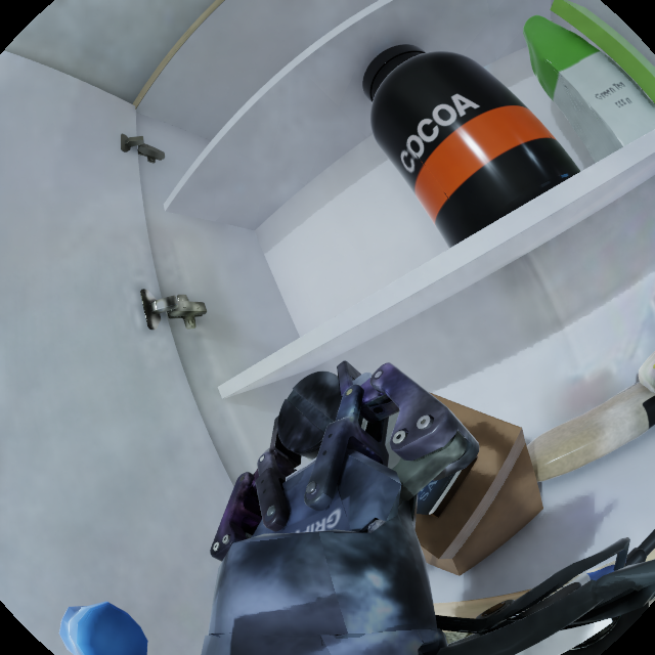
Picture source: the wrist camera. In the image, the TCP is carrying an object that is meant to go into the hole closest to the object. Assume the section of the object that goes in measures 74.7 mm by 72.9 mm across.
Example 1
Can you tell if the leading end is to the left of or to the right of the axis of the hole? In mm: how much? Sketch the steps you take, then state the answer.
Leading end at (424, 468), hole at (430, 470)
Gap along the axis ≈ 5.8 mm
Pushed straight in, it lands at (426, 469)
Its miss has a component of 3.3 px to the left
Scale that way ≈ 0.94 px/mm
Offset = 3.3 / 0.94 = 3.5 mm
Answer: left, 3.5 mm

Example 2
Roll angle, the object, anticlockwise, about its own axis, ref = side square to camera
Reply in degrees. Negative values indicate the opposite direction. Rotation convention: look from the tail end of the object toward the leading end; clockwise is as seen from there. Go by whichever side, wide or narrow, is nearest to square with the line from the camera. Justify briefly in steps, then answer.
Across its leading end, its midline runs from (405, 497) to (443, 438)
Square to the camera, that would run from (407, 498) to (441, 437)
So it's rolled about 5° clockwise
Answer: -5

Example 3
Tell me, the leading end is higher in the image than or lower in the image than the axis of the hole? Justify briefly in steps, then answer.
Leading end at (424, 468), hole at (430, 470)
Gap along the axis ≈ 5.8 mm
Pushed straight in, it lands at (426, 469)
Its miss has a component of 2.1 px toward the top of the picture
Scale that way ≈ 0.87 px/mm
Offset = 2.1 / 0.87 = 2.4 mm
Answer: higher

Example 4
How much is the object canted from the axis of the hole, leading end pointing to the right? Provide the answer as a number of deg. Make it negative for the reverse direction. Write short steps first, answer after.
Leading end at (424, 468)
50 mm back along its center line: (402, 457)
If it were straight, that would be at (404, 453)
The difference has a component of 3.2 px to the left
At about 1.07 px/mm, that's 3.2 / 1.07 = 3.0 mm
Its tail end leans asin(3.0 / 50) = 3° that way, so its leading end points to the right
Answer: 3

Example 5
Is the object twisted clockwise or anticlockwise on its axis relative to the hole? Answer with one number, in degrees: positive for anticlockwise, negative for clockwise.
-1

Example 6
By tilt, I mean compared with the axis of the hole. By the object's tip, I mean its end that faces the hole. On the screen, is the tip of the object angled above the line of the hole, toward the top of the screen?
Yes
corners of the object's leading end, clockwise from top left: (417, 425), (472, 452), (431, 516), (381, 479)
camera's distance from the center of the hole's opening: 31.6 cm
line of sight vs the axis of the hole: 26 degrees
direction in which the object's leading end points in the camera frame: [0.65, 0.56, 0.52]
